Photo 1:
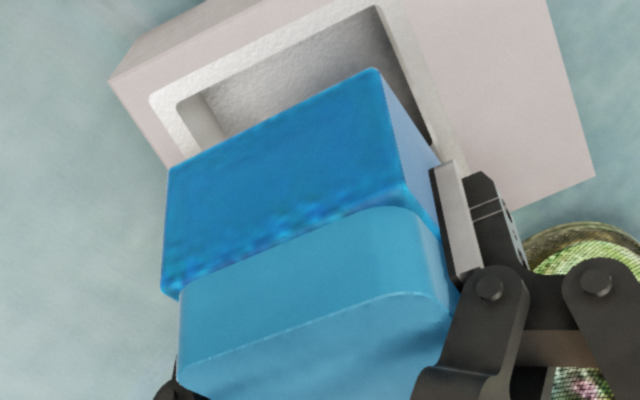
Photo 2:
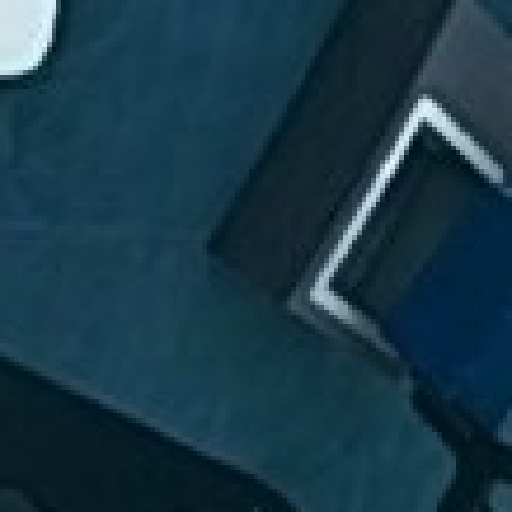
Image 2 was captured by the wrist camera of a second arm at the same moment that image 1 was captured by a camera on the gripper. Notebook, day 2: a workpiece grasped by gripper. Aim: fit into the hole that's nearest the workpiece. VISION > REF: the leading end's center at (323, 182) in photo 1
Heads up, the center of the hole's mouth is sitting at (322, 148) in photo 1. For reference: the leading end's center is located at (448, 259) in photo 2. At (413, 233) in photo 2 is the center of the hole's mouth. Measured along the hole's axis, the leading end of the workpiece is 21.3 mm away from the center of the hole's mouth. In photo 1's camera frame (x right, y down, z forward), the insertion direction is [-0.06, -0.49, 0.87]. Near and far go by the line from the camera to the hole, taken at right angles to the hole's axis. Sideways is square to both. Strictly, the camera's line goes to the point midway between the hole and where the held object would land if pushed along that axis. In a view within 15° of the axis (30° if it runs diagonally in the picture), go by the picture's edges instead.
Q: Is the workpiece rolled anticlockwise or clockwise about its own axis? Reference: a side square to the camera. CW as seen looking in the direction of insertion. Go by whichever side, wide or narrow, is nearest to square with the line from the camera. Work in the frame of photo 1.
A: Anticlockwise

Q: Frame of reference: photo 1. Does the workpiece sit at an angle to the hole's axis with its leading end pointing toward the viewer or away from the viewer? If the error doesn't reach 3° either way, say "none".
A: Toward

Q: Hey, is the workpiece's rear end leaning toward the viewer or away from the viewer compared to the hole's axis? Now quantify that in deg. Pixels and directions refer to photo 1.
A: 22° away

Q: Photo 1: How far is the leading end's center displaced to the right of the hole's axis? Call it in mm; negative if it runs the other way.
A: -1.1

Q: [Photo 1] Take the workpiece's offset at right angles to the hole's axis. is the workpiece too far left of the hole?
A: yes

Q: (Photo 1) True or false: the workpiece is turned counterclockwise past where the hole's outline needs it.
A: True

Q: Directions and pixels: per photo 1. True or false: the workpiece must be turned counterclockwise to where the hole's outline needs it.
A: False

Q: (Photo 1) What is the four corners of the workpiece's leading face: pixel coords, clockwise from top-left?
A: (164, 167), (373, 61), (463, 195), (289, 265)

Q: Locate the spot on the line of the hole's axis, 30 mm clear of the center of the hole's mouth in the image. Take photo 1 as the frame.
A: (330, 194)

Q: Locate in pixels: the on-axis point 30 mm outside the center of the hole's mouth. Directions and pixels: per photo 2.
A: (466, 266)

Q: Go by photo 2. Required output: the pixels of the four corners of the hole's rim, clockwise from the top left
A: (422, 115), (492, 182), (399, 342), (324, 287)

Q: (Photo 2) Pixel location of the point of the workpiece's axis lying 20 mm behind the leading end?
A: (485, 293)

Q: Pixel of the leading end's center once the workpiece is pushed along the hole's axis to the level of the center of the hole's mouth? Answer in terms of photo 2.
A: (411, 236)

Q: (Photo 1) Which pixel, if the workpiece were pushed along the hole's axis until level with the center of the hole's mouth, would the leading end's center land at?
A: (319, 150)

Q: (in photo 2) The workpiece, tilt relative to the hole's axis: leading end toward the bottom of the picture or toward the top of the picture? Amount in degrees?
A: 9° up
